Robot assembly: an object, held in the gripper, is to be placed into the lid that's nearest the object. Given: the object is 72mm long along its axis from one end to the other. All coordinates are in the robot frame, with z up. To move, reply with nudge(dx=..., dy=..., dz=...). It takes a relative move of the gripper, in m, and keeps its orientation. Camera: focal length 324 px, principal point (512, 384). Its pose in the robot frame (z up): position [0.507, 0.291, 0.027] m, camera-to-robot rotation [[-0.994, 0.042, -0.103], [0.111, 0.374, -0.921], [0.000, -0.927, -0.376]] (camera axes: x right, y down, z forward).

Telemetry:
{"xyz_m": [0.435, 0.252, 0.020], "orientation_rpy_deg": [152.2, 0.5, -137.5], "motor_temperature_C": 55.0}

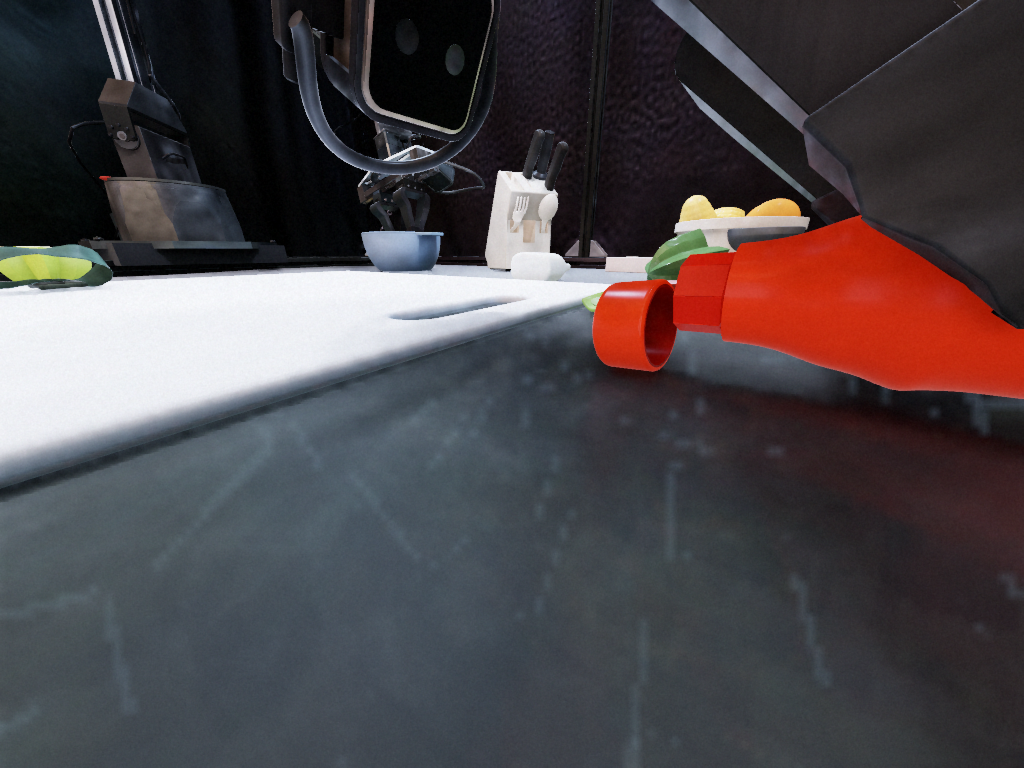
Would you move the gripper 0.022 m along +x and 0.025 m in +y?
nudge(dx=0.022, dy=0.025, dz=0.000)
